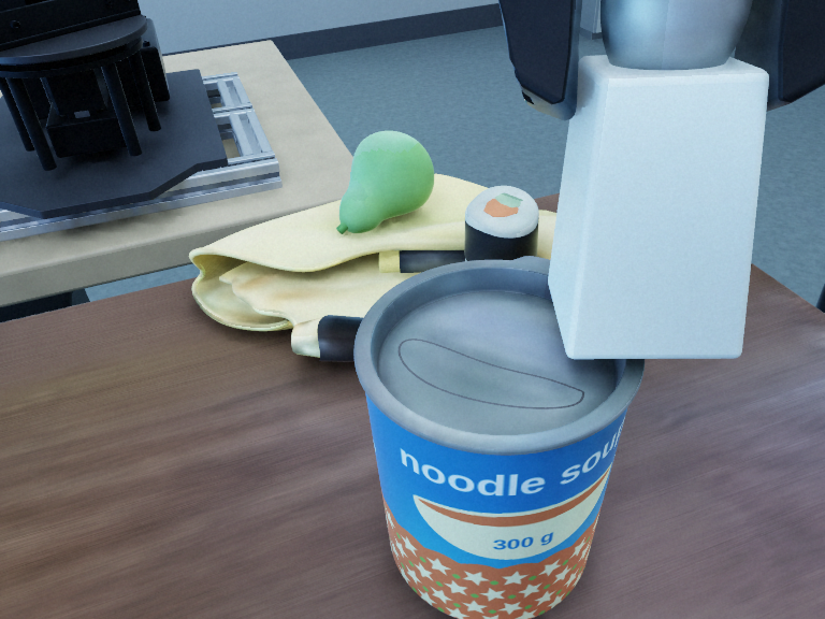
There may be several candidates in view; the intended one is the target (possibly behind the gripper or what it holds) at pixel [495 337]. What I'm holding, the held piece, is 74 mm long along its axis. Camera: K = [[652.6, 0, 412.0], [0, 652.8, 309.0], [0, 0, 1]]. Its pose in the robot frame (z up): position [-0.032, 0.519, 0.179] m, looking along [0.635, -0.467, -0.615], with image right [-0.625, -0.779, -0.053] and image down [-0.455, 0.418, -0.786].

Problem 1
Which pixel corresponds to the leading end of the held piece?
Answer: (633, 318)

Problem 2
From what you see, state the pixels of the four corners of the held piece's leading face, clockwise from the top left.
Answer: (546, 283), (688, 281), (743, 361), (566, 362)

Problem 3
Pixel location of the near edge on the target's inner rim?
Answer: (473, 431)

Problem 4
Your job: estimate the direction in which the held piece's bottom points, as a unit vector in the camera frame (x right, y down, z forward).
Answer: [0.05, 0.88, 0.47]

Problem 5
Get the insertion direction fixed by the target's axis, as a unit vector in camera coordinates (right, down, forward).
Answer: [0.05, 0.79, 0.62]

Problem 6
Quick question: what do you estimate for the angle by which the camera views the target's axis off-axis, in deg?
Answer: 49

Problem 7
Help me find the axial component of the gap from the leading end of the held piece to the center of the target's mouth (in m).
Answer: 0.0044

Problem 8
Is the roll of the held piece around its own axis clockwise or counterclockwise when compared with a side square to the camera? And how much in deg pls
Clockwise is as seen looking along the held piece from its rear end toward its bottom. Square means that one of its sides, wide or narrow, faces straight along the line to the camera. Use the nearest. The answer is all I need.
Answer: 16° counterclockwise

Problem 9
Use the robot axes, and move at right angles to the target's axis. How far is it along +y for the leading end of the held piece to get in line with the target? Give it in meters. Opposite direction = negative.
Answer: +0.0241

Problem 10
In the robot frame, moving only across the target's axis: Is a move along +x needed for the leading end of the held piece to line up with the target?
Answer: yes

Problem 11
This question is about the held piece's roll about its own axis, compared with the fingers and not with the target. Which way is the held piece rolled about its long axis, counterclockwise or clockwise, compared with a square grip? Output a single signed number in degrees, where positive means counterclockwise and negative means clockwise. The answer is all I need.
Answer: +9

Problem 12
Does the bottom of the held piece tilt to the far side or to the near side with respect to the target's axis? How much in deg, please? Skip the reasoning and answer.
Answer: 10° to the near side

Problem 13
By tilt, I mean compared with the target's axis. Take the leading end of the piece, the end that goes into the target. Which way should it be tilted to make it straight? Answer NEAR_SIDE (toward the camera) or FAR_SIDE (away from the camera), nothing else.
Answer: FAR_SIDE

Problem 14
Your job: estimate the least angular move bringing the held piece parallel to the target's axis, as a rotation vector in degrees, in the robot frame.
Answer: [-6, -8, 0]

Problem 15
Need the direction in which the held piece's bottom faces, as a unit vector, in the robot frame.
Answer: [-0.13, 0.11, -0.99]

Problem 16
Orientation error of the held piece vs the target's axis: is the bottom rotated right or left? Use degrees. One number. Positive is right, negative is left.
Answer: +2

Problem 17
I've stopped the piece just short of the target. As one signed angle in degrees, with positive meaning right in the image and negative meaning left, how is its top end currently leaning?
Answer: -2°

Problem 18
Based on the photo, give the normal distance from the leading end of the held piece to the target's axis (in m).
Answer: 0.0310
